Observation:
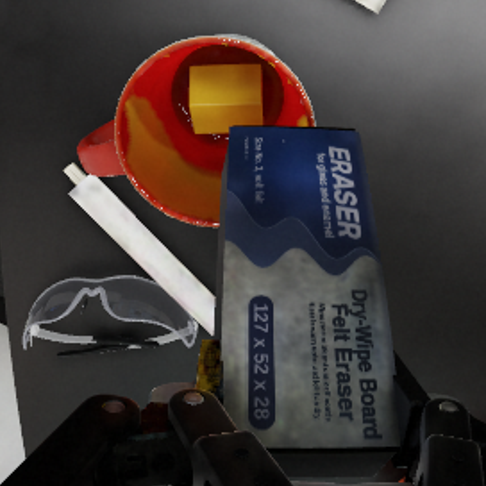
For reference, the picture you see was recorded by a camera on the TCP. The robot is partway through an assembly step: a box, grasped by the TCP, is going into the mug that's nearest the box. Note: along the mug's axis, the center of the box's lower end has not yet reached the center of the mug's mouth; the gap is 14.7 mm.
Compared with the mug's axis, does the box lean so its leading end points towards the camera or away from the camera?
Towards
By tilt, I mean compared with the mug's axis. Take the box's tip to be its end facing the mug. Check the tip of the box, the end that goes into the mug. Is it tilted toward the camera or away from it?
Toward the camera
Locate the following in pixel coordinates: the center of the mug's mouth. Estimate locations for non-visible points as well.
(213, 136)
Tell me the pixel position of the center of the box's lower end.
(286, 151)
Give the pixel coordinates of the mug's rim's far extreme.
(207, 222)
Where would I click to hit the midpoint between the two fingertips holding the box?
(296, 368)
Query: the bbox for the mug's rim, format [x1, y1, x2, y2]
[119, 43, 309, 222]
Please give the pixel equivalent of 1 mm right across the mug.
2.3
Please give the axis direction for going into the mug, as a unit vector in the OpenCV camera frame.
[0.10, -0.57, 0.81]
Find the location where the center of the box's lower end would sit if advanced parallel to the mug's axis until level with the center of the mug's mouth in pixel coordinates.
(285, 141)
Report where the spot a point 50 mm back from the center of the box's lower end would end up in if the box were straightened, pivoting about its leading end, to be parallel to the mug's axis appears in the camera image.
(292, 196)
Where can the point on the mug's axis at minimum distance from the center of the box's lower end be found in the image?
(210, 146)
